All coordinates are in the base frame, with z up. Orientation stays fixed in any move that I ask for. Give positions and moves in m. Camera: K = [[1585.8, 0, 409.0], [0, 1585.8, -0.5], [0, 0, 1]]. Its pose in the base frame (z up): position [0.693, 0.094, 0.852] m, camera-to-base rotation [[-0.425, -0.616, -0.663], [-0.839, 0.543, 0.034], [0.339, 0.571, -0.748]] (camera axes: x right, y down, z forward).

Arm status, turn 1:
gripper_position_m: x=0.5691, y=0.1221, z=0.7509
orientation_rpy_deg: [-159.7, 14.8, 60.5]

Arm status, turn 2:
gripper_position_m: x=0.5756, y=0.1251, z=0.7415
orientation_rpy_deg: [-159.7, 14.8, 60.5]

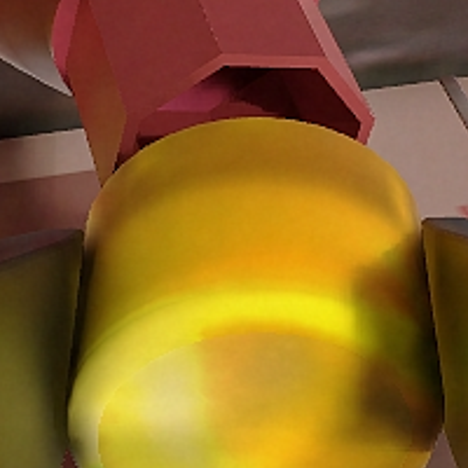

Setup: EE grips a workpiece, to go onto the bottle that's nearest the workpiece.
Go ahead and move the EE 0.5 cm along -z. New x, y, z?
x=0.5756, y=0.1251, z=0.7365
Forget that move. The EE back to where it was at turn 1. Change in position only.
x=-0.0065, y=-0.0030, z=0.0094
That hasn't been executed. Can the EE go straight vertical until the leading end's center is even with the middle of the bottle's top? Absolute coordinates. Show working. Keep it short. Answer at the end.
Now at x=0.5756, y=0.1251, z=0.7415
Move by x=0.0000, y=0.0000, z=-0.0052
x: 0.5756 + 0.0000 = 0.5756
y: 0.1251 + 0.0000 = 0.1251
z: 0.7415 - 0.0052 = 0.7363
=> x=0.5756, y=0.1251, z=0.7363
